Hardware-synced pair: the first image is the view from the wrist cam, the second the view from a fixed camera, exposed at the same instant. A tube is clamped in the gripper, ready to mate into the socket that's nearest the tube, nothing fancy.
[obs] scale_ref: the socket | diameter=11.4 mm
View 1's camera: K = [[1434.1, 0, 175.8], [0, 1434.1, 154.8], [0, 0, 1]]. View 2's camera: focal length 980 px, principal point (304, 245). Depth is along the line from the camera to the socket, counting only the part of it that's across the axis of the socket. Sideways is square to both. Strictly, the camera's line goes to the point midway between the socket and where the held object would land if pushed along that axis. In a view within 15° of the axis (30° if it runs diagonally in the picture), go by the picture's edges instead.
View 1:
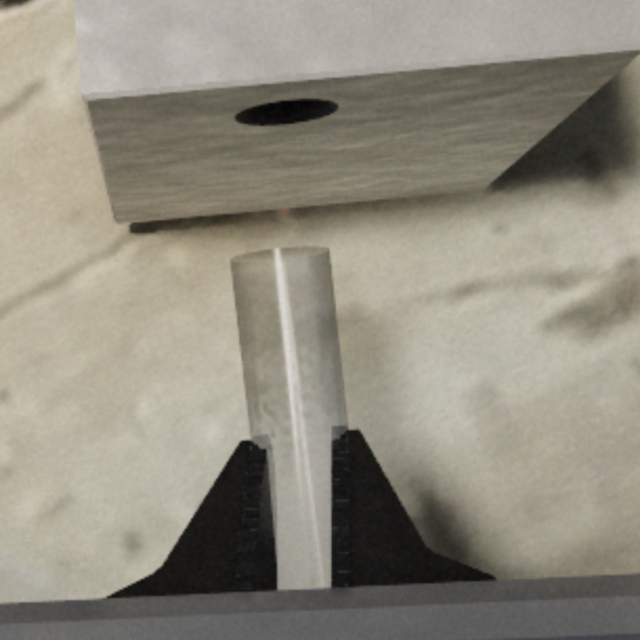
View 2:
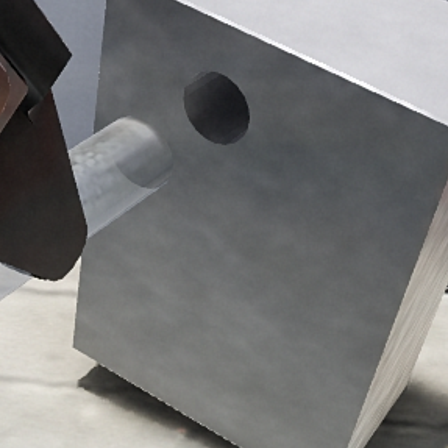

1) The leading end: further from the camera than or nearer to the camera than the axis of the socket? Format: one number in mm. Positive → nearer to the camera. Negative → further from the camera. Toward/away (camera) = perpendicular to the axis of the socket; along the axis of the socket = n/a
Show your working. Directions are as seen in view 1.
View 1: leading end at (279, 254), socket at (286, 112)
View 2: leading end at (140, 153), socket at (216, 108)
Let g be the gap along the axis, d the offset away from view 1's camera, and s the offset to the right in view 1
s ≈ -2.5 mm
In view 1 it looks 15.1 mm out along the axis: 0.97 g + 0.23 d = 15.1
In view 2 it looks -0.7 mm across the axis (down is positive): 0.68 d + 0.73 s = -0.7
Solving: g = 15.2 mm, d = 1.7 mm
Answer: -1.7
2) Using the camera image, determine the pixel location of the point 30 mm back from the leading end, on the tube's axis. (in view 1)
(311, 541)
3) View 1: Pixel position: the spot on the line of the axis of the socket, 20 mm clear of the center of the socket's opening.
(307, 295)
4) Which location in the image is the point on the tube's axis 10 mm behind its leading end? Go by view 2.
(94, 183)
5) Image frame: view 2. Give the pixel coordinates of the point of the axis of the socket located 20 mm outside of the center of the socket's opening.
(134, 163)
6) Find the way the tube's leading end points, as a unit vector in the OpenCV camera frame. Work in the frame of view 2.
[0.47, -0.47, 0.75]
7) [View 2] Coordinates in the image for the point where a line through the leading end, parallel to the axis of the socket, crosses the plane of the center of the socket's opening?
(201, 112)
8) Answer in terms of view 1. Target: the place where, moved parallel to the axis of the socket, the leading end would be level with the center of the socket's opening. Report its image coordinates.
(264, 118)
